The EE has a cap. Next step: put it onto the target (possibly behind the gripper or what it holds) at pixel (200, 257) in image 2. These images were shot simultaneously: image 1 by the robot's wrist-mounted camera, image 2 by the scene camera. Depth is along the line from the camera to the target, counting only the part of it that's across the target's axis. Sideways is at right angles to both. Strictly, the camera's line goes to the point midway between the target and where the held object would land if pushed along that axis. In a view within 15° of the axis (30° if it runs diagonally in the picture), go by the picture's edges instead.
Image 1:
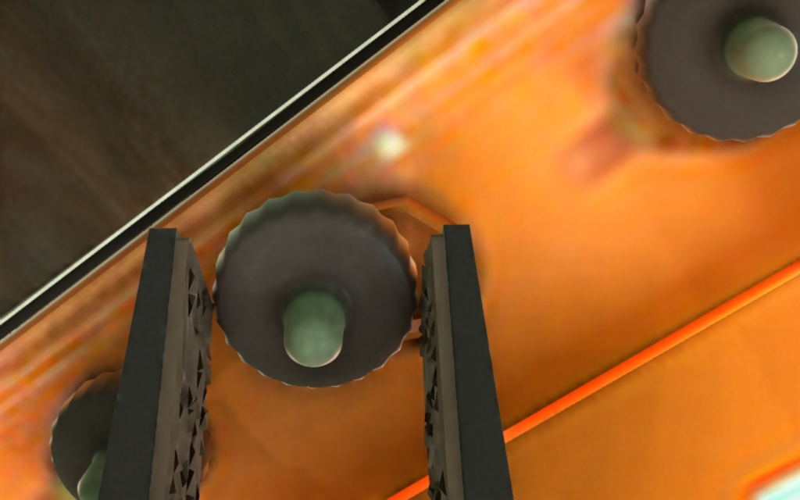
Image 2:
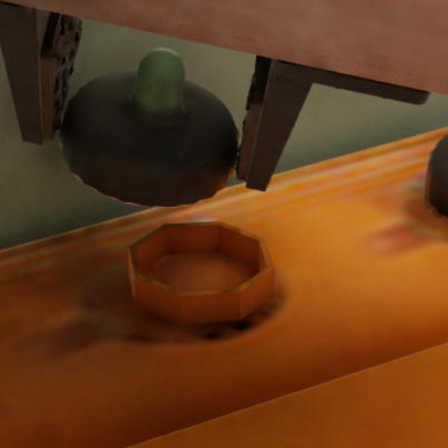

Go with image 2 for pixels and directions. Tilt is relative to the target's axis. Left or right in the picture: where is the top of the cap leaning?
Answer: Right
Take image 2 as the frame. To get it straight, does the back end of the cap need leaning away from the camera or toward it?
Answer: Away from the camera
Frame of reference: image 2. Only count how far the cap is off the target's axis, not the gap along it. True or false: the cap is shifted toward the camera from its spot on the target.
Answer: False
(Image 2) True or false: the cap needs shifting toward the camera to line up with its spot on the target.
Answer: True
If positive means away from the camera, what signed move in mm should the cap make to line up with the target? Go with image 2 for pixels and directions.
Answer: -7.4 mm
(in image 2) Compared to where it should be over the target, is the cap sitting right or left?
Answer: left
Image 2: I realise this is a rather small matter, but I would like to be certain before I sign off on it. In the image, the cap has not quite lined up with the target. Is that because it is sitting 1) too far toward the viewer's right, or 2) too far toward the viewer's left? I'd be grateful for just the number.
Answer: 2
